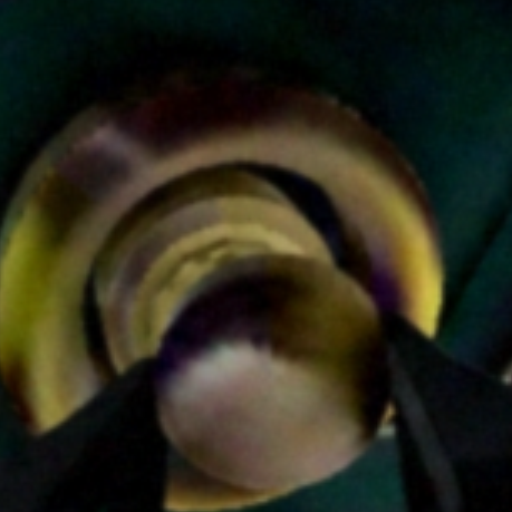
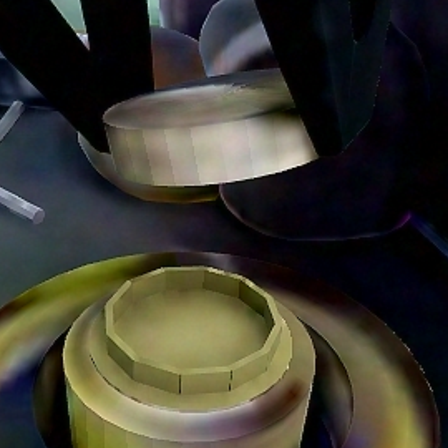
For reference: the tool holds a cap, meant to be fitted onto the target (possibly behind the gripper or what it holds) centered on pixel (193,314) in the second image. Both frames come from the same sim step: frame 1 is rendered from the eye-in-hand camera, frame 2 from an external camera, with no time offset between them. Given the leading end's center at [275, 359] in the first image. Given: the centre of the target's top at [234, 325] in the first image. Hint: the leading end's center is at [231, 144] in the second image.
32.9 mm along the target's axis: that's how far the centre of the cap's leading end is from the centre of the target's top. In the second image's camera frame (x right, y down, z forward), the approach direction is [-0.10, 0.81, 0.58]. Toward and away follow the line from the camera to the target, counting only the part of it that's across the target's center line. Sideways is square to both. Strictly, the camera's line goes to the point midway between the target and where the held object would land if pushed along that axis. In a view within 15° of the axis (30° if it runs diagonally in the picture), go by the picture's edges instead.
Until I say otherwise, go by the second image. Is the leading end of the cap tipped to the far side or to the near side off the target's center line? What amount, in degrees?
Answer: near side, 8°
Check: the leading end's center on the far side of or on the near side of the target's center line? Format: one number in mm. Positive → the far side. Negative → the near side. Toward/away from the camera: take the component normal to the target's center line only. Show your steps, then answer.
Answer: The second image: leading end at [231, 144], target at [193, 314]
The first image: leading end at [275, 359], target at [234, 325]
Let g be the gap along the axis, d the offset away from the second image's camera, and s the offset to the right in the second image
s ≈ 4.8 mm
In the second image it looks 29.2 mm out along the axis: 0.79 g + 0.61 d - 0.01 s = 29.2
In the first image it looks 8.7 mm out along the axis: 0.43 g - 0.88 d - 0.21 s = 8.7
Solving: g = 33.1 mm, d = 5.1 mm
Answer: 5.1
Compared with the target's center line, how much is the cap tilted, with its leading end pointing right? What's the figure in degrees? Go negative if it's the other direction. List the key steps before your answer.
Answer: Leading end at [231, 144]
10 mm back along its center line: [221, 84]
If it were straight, that would be at [235, 86]
The difference has a component of 14.3 px left
At about 6.16 px/mm, that's 14.3 / 6.16 = 2.3 mm
Its rear end leans asin(2.3 / 10) = 13° that way, so its leading end points right
Answer: 13
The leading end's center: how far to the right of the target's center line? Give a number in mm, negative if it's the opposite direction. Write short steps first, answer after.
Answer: Leading end at [231, 144], target at [193, 314]
Gap along the axis ≈ 32.9 mm
Pushed straight on, it lands at [219, 299]
Its miss has a component of 24.3 px right
Scale that way ≈ 5.09 px/mm
Offset = 24.3 / 5.09 = 4.8 mm
Answer: 4.8
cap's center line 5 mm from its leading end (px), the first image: [274, 373]
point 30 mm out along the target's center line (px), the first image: [268, 390]
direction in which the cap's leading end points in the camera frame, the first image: [-0.08, -0.24, 0.97]
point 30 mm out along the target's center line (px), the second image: [200, 171]
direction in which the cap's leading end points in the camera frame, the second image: [0.14, 0.87, 0.47]
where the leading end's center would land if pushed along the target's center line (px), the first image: [236, 292]
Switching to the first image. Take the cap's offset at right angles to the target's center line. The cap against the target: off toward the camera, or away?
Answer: toward the camera
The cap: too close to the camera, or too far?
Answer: Too close
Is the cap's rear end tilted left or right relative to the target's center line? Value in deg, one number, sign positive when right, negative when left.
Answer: -15
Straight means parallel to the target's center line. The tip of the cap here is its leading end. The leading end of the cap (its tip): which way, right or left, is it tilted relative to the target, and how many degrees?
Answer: Right, 15°
